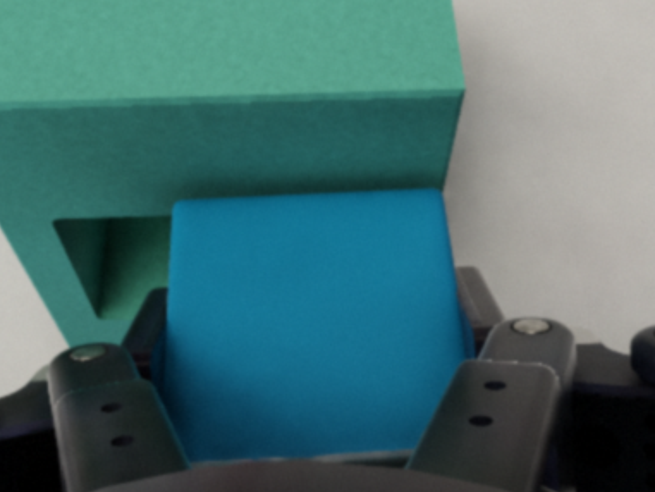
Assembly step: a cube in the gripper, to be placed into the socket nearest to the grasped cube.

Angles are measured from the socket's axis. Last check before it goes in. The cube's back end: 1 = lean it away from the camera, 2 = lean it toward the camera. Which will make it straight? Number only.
1

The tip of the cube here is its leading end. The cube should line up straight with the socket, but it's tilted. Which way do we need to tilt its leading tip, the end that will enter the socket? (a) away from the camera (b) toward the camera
b

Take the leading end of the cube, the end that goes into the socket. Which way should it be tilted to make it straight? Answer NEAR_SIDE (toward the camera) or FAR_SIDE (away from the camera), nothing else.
NEAR_SIDE

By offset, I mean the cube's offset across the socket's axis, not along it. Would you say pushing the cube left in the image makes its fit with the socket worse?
No

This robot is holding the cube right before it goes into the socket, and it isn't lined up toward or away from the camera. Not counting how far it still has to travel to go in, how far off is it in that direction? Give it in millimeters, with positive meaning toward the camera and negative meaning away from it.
+15.3 mm

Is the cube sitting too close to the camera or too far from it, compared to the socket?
Too close

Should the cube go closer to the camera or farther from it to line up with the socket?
Farther
